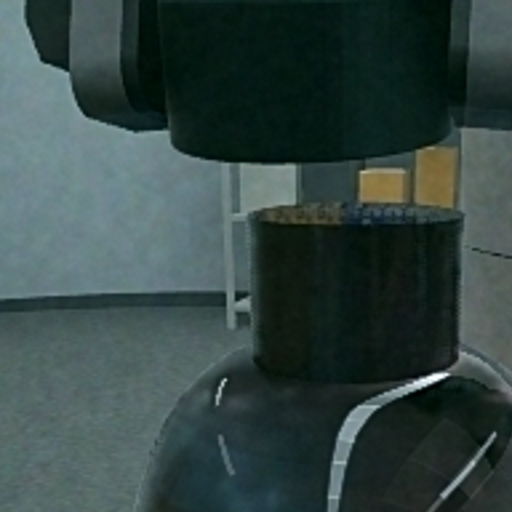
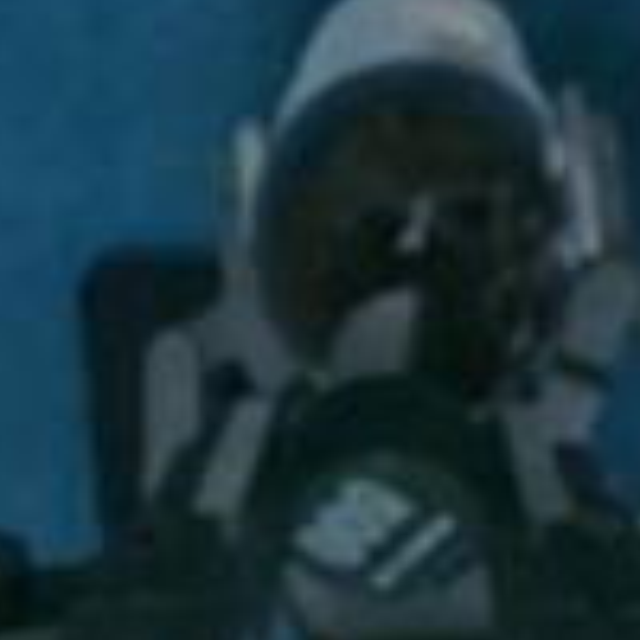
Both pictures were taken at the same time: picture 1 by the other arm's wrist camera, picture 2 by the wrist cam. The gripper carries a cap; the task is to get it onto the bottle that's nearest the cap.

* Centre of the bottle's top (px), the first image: [355, 210]
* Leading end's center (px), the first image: [311, 127]
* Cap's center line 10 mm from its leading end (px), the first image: [309, 32]
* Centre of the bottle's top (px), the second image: [412, 365]
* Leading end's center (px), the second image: [386, 447]
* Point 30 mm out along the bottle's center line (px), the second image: [411, 479]
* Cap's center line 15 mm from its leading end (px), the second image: [384, 530]
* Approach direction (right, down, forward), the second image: [0.05, -0.34, 0.94]
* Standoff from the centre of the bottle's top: 9.6 mm
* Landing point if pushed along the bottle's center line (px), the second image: [388, 413]
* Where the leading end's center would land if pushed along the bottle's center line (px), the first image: [312, 218]

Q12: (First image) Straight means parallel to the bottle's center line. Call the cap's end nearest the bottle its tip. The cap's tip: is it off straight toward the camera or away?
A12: Away, by 14°.

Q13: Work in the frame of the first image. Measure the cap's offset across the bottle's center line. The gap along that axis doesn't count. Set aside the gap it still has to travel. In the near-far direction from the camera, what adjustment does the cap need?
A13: Move it farther from the camera.

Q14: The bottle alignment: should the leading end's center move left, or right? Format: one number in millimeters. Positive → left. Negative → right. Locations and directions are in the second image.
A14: -3.4

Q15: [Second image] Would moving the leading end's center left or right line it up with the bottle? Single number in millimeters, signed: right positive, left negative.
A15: 3.4
